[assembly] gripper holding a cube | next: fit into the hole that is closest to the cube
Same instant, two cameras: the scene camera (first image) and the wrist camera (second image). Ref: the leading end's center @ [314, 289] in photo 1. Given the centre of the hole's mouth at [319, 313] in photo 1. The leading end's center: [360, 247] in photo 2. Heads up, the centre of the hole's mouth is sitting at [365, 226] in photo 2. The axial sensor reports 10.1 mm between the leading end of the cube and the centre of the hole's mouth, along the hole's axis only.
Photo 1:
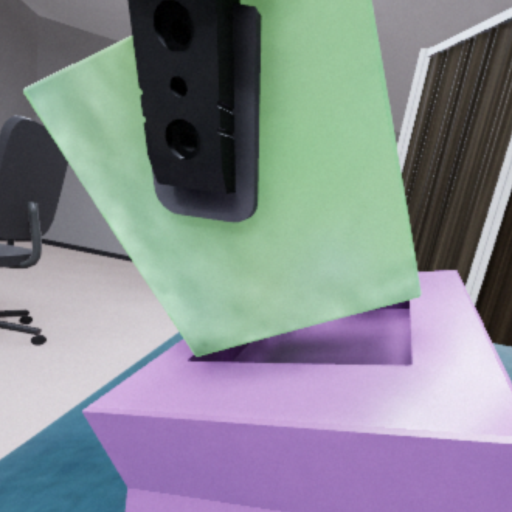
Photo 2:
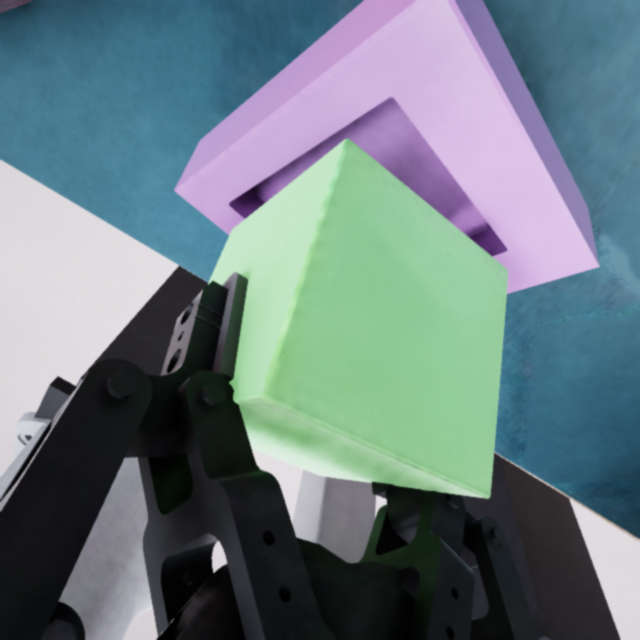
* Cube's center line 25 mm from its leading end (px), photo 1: [291, 225]
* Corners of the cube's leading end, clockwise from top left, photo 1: [259, 285], [391, 245], [422, 297], [192, 359]
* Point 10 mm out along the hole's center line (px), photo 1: [315, 290]
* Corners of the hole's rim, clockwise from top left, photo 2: [227, 203], [395, 92], [508, 250], [347, 307]
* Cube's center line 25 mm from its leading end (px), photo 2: [341, 310]
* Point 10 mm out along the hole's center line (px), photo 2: [361, 247]
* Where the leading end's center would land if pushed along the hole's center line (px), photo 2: [363, 226]
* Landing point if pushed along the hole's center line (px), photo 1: [318, 313]
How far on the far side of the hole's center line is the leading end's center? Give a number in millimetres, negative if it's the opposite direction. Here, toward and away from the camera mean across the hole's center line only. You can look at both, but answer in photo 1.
0.5
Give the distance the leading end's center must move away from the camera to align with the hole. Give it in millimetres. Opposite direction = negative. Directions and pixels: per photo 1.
-0.5
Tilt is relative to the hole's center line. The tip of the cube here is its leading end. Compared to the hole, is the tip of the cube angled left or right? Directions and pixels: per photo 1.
Right.
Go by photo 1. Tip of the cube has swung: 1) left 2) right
2
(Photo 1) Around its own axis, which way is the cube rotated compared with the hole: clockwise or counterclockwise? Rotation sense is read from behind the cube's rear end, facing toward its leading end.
Counterclockwise
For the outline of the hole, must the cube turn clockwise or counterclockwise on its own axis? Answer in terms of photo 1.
Clockwise
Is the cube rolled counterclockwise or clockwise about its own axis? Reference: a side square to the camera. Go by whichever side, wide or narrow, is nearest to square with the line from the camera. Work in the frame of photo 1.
Clockwise
